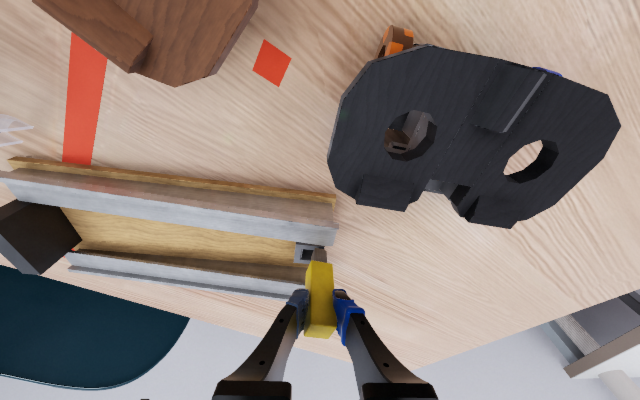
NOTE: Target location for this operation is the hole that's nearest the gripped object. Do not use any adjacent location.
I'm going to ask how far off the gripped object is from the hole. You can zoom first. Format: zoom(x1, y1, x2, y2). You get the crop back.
zoom(270, 210, 370, 310)
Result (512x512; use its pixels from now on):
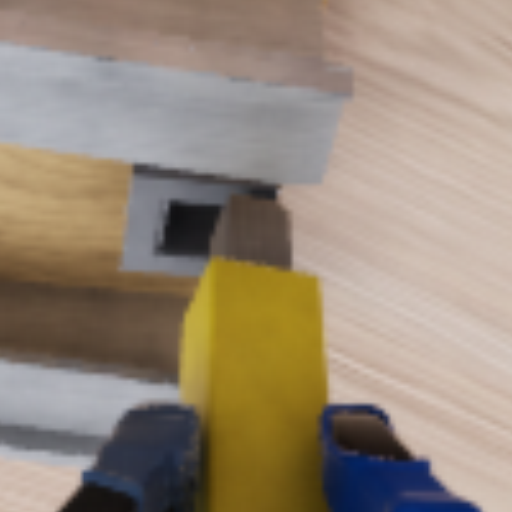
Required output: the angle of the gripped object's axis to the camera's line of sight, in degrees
49.4 deg
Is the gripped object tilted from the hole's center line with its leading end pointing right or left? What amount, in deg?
left, 0.5 deg
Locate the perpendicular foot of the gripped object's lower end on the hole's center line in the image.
(197, 245)
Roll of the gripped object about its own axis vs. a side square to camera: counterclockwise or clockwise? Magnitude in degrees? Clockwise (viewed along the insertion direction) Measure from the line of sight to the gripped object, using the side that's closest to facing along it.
Unclear from this view: somewhere between 28.0 deg clockwise and 2.0 deg counterclockwise. A closer look or another angle would help.
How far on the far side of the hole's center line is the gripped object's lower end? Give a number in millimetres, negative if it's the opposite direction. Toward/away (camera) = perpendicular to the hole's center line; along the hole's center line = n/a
-9.3
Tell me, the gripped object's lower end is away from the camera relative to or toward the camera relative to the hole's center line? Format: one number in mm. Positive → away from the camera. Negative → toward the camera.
-9.3
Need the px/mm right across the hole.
5.1
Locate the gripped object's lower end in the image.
(249, 213)
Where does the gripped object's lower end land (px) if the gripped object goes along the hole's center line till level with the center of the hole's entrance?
(249, 199)
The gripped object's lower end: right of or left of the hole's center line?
right
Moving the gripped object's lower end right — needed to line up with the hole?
no
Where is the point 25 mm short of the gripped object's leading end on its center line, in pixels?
(251, 328)
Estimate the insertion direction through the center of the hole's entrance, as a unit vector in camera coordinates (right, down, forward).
[-0.01, -0.59, 0.81]
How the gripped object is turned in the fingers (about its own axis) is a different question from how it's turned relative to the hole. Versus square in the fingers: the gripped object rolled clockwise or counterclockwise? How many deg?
Hard to tell from this view: probably between 39.0 deg clockwise and 9.0 deg clockwise. I'd look again from closer, or from another side.
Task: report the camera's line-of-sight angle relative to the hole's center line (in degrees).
50.2 deg
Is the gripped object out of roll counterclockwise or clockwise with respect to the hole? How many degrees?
Hard to tell from this view: somewhere between 31.0 deg clockwise and 1.0 deg clockwise. I'd look again from closer, or from another side.
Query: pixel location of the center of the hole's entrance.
(197, 231)
